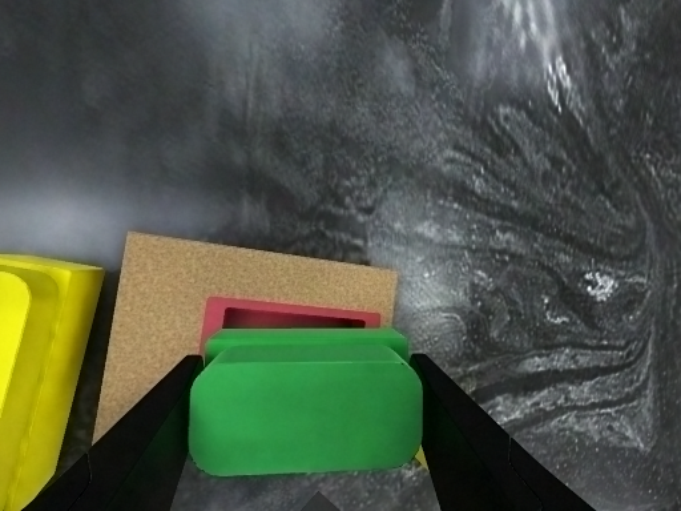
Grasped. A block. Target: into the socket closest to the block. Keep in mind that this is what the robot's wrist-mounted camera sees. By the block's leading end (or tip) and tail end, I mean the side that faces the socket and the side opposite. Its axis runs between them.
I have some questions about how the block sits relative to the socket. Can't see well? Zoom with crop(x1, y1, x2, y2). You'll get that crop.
crop(160, 150, 450, 440)
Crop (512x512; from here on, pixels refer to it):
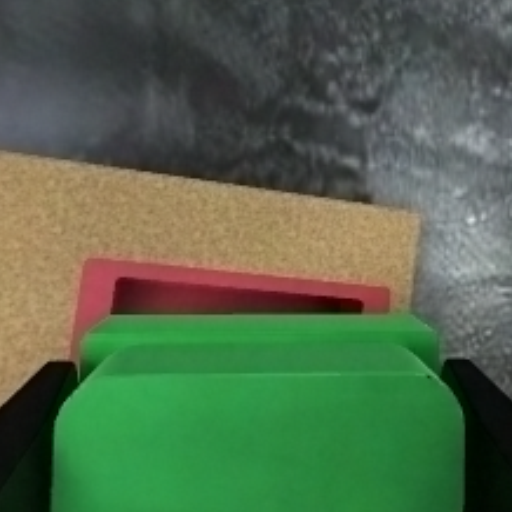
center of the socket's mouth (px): (238, 353)
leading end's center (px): (262, 391)
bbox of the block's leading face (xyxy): [101, 313, 415, 473]
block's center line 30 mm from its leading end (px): (264, 449)
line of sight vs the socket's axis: 18 degrees
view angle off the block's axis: 17 degrees
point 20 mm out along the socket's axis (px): (255, 375)
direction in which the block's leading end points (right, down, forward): [-0.10, 0.03, 0.99]
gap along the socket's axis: 32.1 mm
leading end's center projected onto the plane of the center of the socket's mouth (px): (235, 352)
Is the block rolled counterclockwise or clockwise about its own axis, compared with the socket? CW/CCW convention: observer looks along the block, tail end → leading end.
counterclockwise
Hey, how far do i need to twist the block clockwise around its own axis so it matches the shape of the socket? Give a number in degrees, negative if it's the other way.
+7
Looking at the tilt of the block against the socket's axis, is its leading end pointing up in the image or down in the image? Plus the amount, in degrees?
down, 1 degree
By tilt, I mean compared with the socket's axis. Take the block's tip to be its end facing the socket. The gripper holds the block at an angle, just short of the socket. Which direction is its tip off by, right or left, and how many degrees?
Right, 12 degrees
